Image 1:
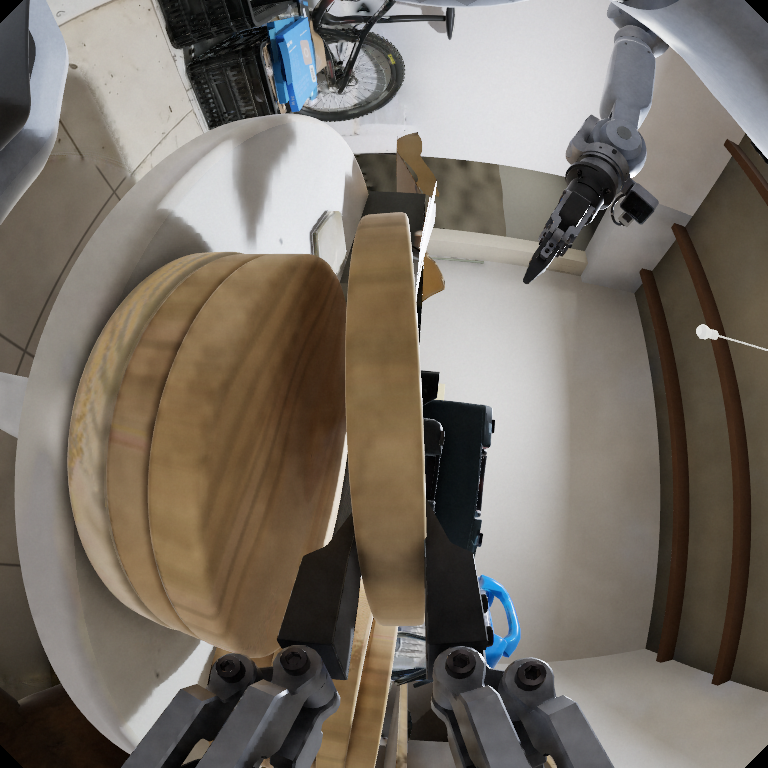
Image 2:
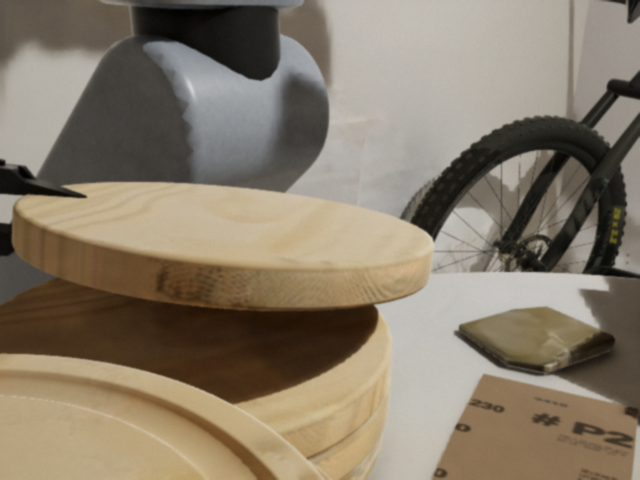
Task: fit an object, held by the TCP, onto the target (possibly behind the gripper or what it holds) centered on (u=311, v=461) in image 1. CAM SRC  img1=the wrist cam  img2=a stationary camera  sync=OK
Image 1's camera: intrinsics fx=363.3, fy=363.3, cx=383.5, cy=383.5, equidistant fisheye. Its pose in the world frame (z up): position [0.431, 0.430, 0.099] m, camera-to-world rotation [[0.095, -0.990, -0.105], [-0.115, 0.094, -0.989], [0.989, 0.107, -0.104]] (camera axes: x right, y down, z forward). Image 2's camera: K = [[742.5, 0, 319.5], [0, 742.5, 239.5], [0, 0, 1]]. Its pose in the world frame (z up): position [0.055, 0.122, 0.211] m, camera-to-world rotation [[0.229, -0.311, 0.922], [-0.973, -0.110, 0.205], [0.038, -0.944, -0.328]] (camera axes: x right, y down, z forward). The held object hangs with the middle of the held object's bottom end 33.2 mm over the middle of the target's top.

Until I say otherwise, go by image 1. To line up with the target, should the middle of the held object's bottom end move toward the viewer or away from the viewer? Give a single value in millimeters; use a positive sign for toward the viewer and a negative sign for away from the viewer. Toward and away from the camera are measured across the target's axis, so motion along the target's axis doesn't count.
+6.6

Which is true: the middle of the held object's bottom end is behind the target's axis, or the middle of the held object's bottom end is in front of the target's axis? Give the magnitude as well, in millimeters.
6.6 mm behind

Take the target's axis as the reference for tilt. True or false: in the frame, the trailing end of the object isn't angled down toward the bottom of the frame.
True

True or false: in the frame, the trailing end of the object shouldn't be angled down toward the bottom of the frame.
False
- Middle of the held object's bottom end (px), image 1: (381, 420)
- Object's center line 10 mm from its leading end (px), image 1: (400, 419)
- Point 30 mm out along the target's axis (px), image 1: (367, 469)
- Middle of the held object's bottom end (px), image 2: (228, 250)
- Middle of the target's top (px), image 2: (187, 325)
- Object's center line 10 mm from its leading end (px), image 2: (230, 231)
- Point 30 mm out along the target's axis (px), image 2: (185, 269)
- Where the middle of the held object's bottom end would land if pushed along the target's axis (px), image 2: (228, 310)
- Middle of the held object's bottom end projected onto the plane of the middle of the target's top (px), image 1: (320, 412)
